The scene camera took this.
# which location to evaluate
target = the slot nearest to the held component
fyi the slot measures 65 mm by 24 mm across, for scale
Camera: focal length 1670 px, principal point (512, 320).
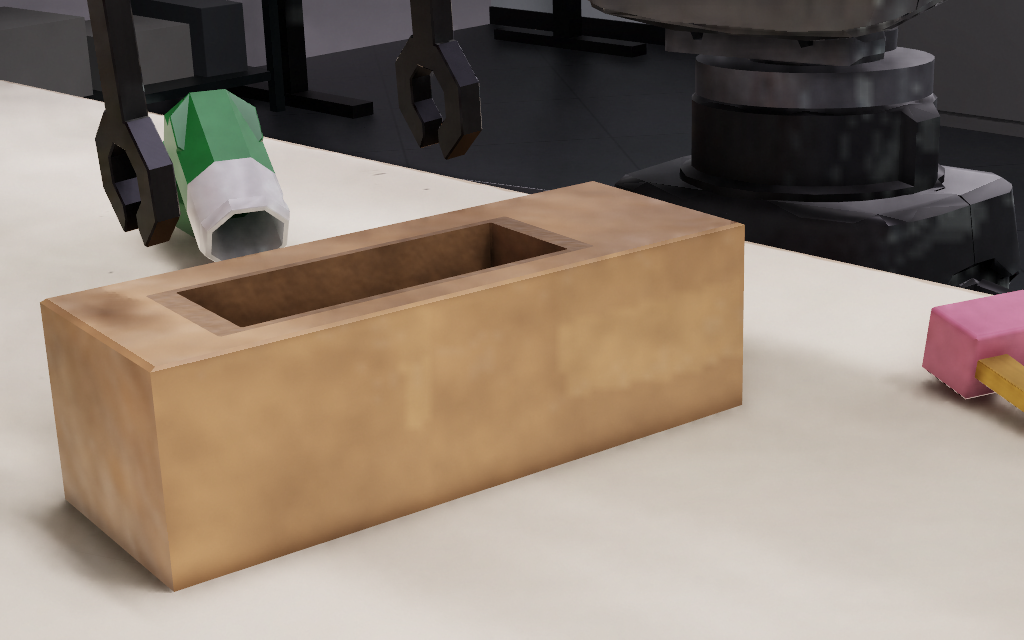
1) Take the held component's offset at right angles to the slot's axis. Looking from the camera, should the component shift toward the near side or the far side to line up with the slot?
Near side
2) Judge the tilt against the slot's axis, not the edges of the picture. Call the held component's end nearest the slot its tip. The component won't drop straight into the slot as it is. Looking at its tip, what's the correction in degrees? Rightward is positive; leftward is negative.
-2.2°
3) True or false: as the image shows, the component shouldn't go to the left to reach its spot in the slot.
True
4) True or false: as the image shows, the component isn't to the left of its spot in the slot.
False
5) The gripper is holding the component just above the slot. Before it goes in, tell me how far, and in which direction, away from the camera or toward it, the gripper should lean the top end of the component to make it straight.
6.6 degrees, away from the camera
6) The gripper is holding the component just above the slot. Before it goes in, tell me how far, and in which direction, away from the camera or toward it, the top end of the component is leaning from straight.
6.6 degrees, toward the camera
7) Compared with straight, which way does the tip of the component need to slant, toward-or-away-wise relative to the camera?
Toward the camera
